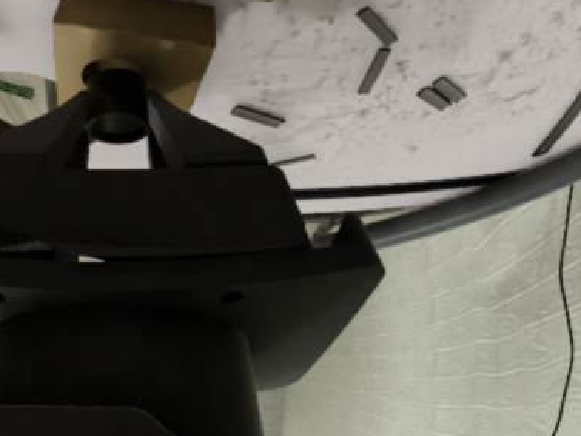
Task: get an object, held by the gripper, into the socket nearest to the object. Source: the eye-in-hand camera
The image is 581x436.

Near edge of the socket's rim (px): [117, 58]
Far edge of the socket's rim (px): [111, 98]
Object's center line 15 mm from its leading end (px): [117, 119]
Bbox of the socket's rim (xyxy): [81, 58, 147, 99]
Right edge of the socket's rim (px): [147, 85]
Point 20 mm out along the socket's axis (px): [107, 123]
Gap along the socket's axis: 0.25 cm
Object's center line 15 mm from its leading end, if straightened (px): [112, 119]
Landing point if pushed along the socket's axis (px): [118, 81]
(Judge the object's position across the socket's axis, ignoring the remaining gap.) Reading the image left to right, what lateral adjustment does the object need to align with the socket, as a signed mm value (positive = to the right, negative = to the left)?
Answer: -1.7 mm
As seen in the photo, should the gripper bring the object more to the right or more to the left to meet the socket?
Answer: It should bring it more to the left.
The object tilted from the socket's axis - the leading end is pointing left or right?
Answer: Left
